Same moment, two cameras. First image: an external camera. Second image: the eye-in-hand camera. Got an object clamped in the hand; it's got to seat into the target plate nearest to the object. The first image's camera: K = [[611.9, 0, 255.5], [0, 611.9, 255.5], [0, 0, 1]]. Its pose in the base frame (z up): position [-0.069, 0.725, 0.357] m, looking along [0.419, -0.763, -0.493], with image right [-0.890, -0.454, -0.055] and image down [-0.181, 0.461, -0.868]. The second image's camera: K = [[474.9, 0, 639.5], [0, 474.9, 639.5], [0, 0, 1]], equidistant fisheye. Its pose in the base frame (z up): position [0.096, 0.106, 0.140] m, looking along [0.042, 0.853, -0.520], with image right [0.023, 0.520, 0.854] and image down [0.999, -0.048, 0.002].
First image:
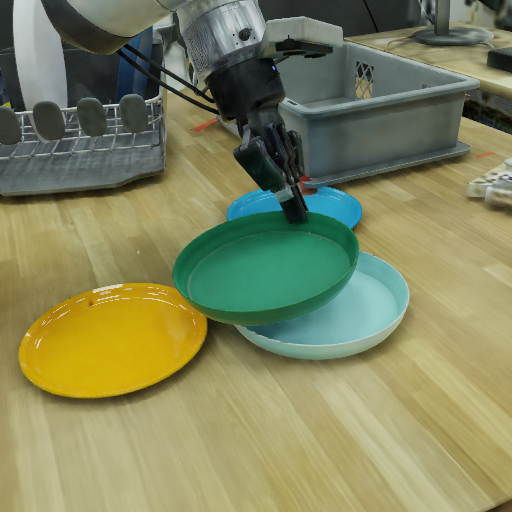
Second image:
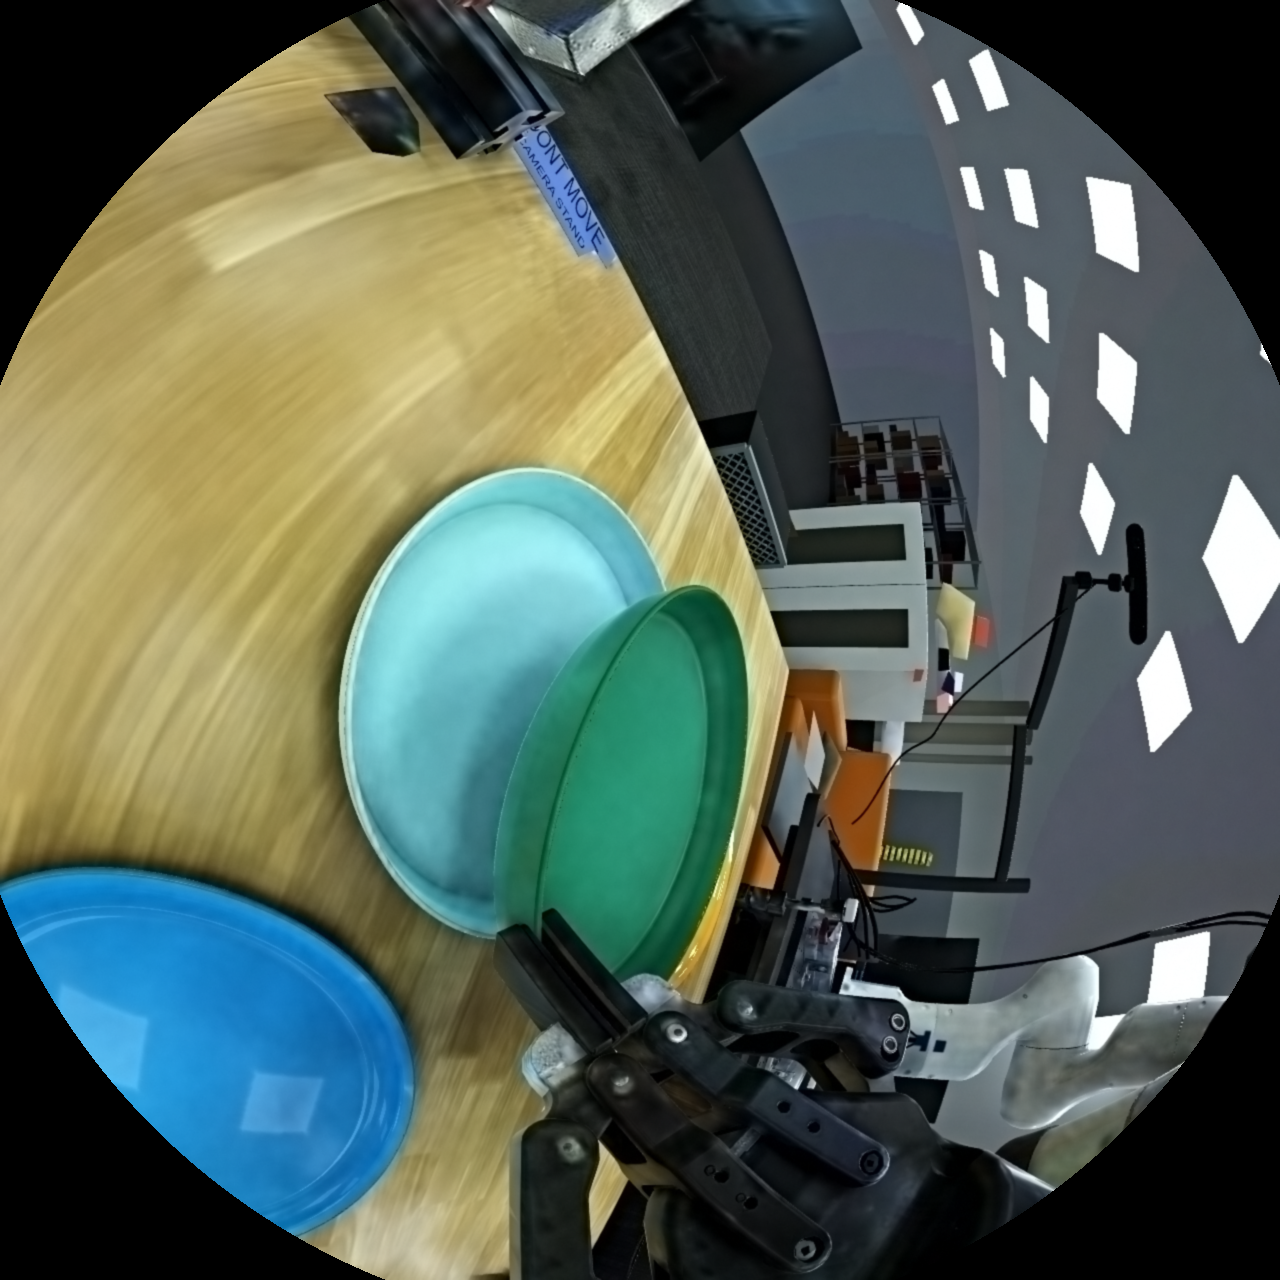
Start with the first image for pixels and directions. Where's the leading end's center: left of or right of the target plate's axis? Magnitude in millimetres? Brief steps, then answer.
Leading end at (267, 274), target plate at (314, 288)
Gap along the axis ≈ 15.9 mm
Pushed straight in, it lands at (268, 287)
Its miss has a component of 45.9 px left
Scale that way ≈ 0.99 px/mm
Offset = 45.9 / 0.99 = 46.4 mm
Final answer: Left, 46.4 mm

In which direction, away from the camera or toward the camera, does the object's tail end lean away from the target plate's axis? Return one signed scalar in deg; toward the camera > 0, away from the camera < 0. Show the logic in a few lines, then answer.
If it were straight, the object would be seen about 59° from end-on
It's seen about 58° from end-on
Its tail end leans 59 - 58 = 1° toward the camera, so its leading end points away from the camera
Final answer: +1

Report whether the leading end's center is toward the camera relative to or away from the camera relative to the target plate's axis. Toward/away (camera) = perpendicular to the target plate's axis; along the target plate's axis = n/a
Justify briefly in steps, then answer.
The first image: leading end at (267, 274), target plate at (314, 288)
The second image: leading end at (632, 809), target plate at (573, 710)
Let g be the gap along the axis, d the offset away from the first image's camera, and s the offset to the right in the first image
s ≈ -46.2 mm
In the first image it looks 14.7 mm out along the axis: 0.84 g + 0.54 d + 0.02 s = 14.7
In the second image it looks 28.4 mm out along the axis: 0.78 g - 0.49 d - 0.39 s = 28.4
Solving: g = 15.9 mm, d = 4.2 mm
Final answer: Away

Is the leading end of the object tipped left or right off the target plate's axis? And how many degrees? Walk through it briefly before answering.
Leading end at (267, 274)
20 mm back along its center line: (264, 257)
If it were straight, that would be at (267, 256)
The difference has a component of 2.2 px left
At about 1.02 px/mm, that's 2.2 / 1.02 = 2.2 mm
Its tail end leans asin(2.2 / 20) = 6° that way, so its leading end points right
Final answer: Right, 6 degrees
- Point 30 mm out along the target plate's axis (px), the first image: (314, 262)
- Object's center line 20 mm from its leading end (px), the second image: (677, 821)
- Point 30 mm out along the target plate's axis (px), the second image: (639, 717)
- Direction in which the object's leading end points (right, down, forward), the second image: [-0.89, -0.09, 0.45]
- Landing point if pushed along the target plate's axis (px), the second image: (601, 802)
